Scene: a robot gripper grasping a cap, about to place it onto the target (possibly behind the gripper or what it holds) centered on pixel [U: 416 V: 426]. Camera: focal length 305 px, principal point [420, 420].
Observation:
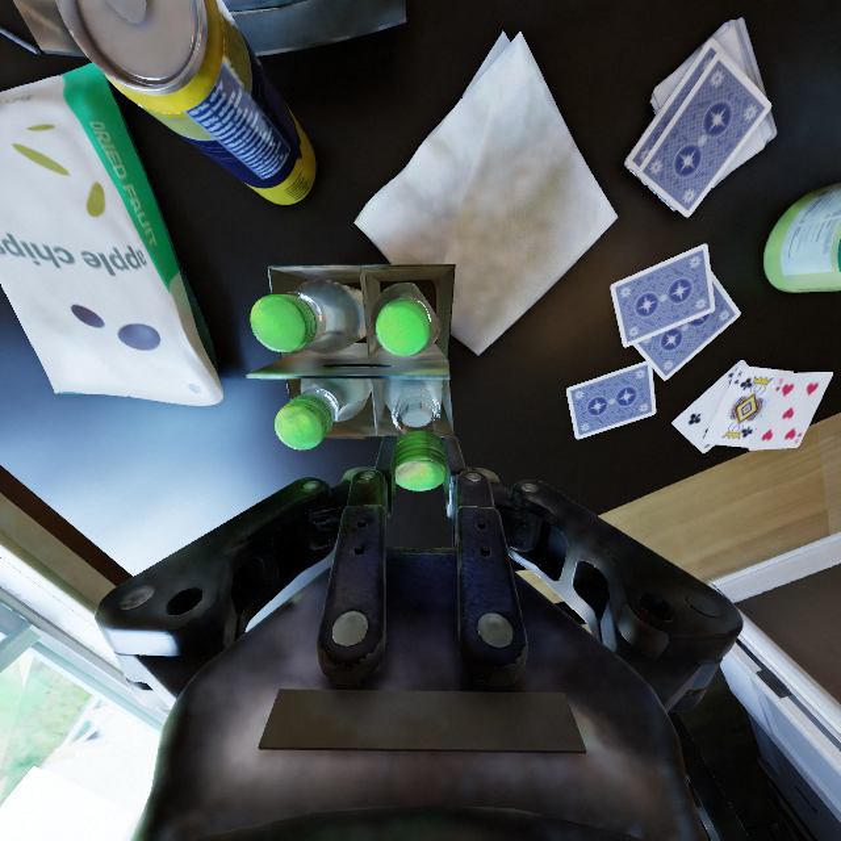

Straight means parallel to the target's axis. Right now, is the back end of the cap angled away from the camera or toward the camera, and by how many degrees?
Away from the camera, 24 degrees

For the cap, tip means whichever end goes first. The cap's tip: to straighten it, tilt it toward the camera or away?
Away, by 24°.

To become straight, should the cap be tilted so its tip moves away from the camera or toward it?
It should be tilted so its tip moves away from the camera.

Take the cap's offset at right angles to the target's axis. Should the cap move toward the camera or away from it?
toward
